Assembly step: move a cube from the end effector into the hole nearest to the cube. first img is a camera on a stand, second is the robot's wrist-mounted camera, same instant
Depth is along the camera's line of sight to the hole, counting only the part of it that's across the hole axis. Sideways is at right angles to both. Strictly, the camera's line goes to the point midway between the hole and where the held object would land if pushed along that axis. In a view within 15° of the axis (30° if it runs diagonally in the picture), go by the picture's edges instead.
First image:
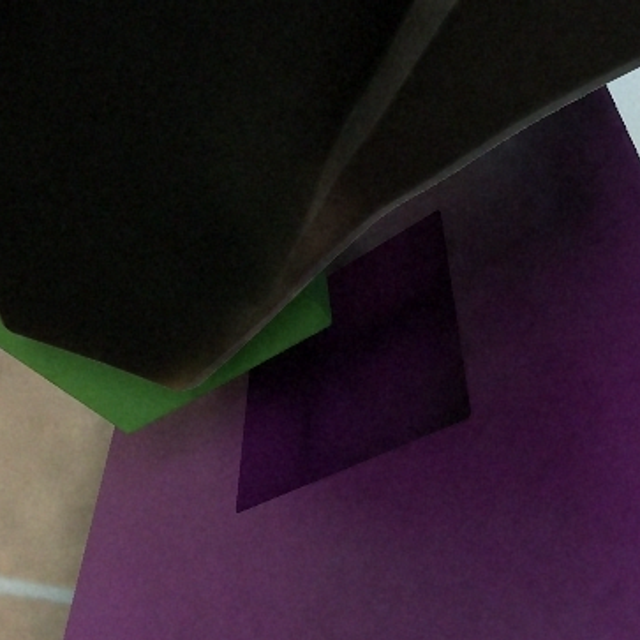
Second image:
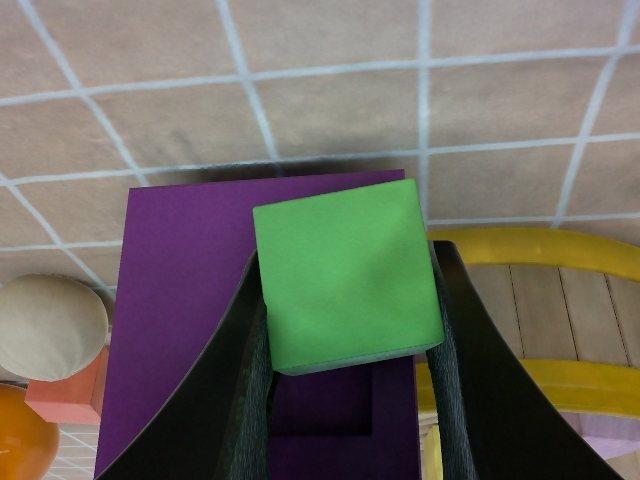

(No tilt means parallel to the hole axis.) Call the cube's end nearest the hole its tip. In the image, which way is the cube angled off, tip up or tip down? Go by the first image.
Tip down
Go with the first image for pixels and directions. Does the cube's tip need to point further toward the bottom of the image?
No
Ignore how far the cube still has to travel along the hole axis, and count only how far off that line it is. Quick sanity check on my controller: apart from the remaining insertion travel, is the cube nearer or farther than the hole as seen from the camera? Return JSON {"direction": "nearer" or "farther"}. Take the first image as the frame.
{"direction": "farther"}
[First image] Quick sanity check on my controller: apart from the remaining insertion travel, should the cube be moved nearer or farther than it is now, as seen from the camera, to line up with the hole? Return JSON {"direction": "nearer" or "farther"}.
{"direction": "nearer"}
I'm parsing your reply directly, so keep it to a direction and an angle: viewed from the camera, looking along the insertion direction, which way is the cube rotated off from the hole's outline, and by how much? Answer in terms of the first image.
counterclockwise 9.0°
